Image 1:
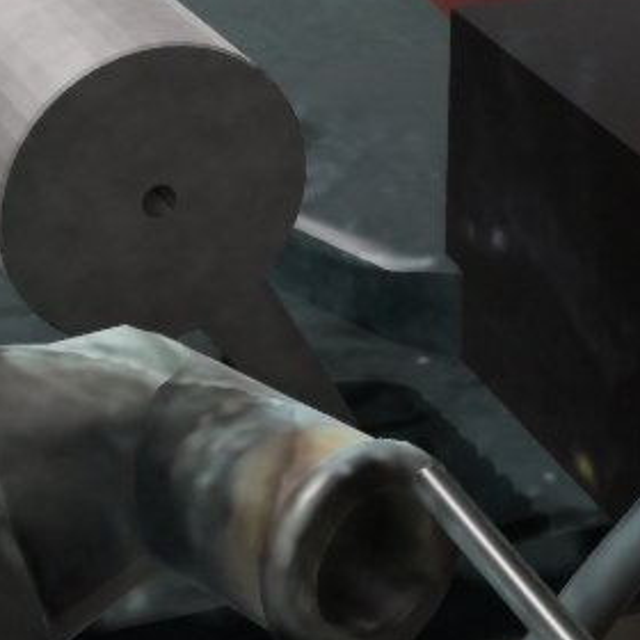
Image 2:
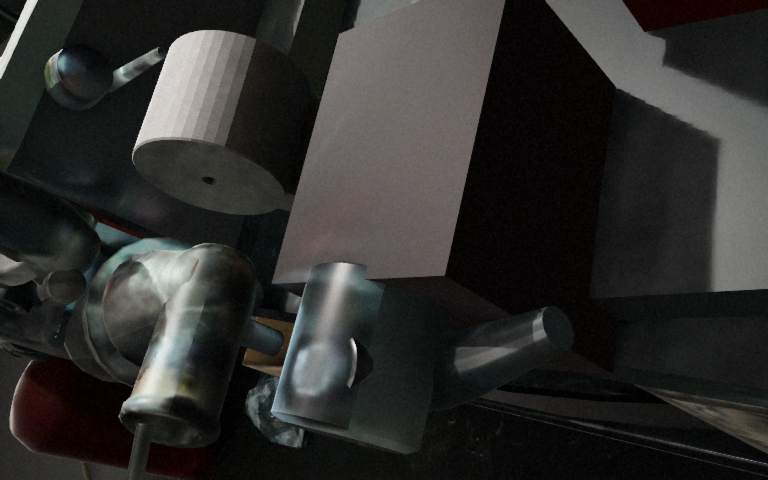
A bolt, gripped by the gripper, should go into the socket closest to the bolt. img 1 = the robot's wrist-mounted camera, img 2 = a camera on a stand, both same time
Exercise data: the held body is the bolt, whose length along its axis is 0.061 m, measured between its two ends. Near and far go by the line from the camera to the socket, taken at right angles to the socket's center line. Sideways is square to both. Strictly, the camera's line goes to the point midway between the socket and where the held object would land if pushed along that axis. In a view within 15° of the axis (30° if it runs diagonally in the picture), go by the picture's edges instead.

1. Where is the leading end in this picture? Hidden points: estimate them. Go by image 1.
(425, 477)
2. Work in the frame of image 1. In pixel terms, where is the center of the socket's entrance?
(159, 201)
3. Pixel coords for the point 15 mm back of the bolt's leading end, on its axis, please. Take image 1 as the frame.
(499, 563)
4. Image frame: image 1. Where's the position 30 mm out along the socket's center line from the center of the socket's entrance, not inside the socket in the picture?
(252, 298)
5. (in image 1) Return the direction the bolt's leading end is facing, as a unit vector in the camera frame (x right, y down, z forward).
[-0.50, -0.54, 0.67]
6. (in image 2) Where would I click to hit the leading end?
(145, 423)
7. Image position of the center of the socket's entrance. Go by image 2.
(210, 180)
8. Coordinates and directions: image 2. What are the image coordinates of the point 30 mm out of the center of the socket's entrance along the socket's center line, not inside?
(182, 273)
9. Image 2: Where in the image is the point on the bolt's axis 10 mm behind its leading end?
(137, 464)
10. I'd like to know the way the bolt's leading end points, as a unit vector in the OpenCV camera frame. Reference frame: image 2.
[0.08, -0.94, 0.33]
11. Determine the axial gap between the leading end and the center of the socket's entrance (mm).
72
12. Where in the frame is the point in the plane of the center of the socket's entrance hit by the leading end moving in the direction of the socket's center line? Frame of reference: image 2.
(216, 182)
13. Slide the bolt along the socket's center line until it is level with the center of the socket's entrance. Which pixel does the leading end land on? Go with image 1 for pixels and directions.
(167, 208)
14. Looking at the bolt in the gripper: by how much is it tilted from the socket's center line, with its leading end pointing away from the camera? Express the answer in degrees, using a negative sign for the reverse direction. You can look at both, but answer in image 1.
-5
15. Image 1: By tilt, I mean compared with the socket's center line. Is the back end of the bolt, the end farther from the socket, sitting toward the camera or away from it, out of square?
Away from it
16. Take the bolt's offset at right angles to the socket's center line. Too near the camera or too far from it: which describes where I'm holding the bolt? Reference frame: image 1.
Too far from it.
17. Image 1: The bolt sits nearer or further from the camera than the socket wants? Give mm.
Further, 2 mm.
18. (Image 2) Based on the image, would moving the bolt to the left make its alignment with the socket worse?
No
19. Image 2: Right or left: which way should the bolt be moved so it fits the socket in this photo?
left
